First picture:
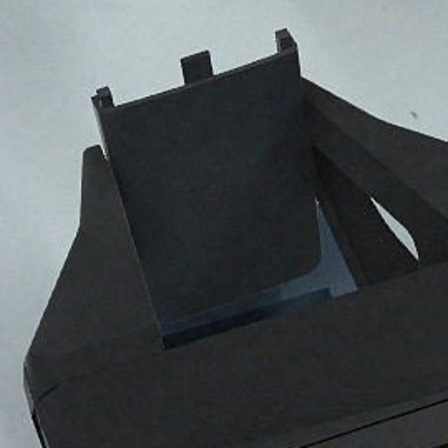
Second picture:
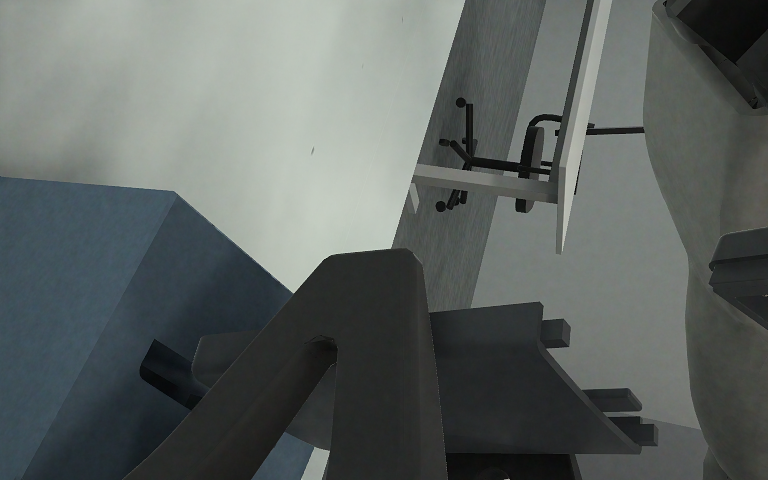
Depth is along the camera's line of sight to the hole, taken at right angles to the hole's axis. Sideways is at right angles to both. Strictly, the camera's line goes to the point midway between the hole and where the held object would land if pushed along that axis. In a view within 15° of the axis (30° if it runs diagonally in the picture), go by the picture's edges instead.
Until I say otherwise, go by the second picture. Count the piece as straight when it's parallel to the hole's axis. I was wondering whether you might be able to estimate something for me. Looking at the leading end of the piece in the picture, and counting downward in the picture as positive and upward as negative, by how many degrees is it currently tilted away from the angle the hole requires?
+13°
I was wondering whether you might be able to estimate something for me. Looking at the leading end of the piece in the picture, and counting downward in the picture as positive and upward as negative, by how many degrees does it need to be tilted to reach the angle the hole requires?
-13°
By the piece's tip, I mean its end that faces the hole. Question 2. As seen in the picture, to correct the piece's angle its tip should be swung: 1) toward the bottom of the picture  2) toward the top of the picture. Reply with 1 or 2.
2
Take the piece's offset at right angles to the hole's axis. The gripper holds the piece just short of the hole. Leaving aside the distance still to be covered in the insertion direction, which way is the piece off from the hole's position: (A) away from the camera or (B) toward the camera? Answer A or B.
B
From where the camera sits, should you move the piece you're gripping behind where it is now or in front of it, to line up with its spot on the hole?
Behind
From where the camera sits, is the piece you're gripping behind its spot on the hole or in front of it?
In front
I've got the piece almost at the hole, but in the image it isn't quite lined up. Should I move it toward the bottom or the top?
bottom
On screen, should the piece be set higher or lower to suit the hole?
lower
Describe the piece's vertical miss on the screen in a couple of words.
Too far up
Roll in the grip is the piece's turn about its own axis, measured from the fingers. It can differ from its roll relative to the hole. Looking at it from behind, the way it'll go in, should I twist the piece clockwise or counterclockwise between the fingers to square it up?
clockwise
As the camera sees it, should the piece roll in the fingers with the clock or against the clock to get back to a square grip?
with the clock
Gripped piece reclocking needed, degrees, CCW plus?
-2°
